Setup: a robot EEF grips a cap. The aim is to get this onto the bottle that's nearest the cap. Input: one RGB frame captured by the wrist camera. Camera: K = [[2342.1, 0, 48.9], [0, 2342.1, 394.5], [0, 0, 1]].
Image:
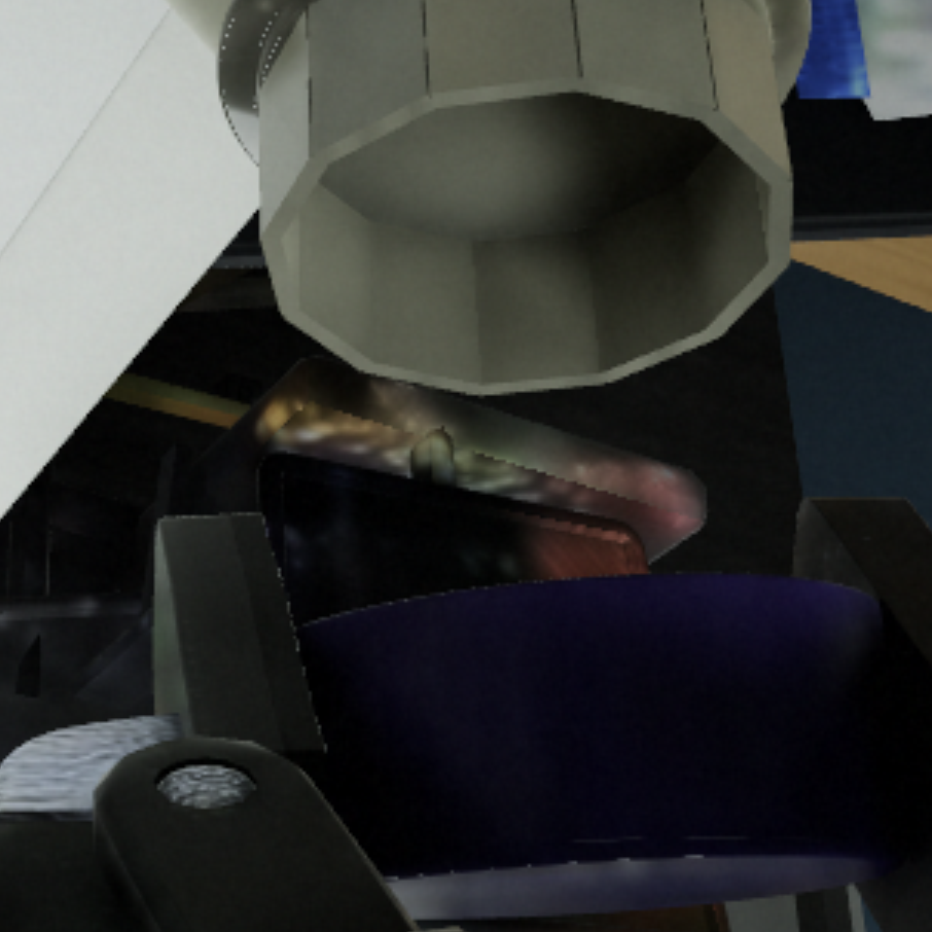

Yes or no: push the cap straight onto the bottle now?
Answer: No. Tilt the cap's rear end 16° closer to the camera, pivoting on its leading end. Shift the cap 14.3 mm closer to the camera. Then slide it straight on.
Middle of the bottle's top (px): [526, 251]
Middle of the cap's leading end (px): [558, 634]
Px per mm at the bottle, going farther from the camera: 8.8
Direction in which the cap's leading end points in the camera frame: [-0.03, -0.96, 0.29]
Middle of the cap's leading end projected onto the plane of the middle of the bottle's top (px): [536, 368]
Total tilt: 16°
